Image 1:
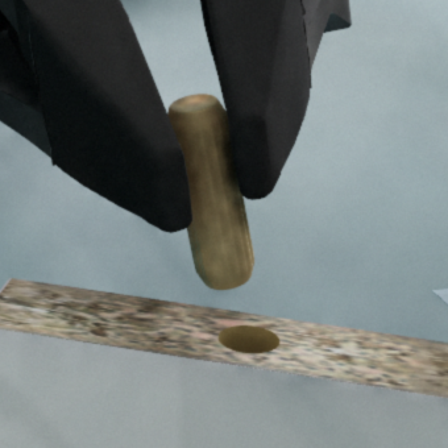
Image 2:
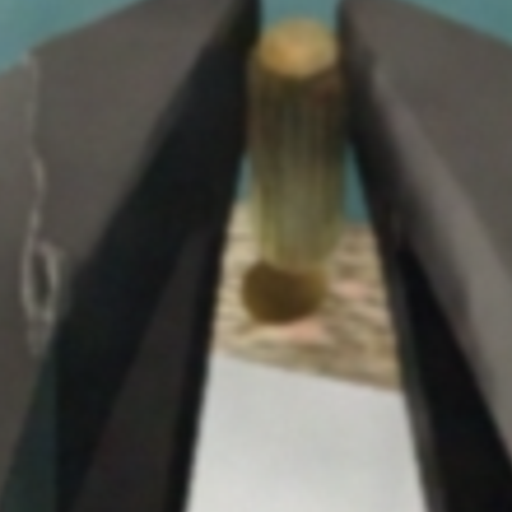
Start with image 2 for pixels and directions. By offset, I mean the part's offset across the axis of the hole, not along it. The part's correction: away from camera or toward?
Away from the camera.
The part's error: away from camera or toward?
Toward the camera.
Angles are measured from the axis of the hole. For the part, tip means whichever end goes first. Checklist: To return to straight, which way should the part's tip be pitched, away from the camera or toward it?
The tip should be pitched 6° toward the camera.
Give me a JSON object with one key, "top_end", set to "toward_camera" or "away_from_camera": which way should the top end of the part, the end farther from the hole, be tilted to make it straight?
{"top_end": "away_from_camera"}
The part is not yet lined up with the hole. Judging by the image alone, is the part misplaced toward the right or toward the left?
Toward the right
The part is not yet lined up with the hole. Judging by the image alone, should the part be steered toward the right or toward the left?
Toward the left
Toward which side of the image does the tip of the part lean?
Left
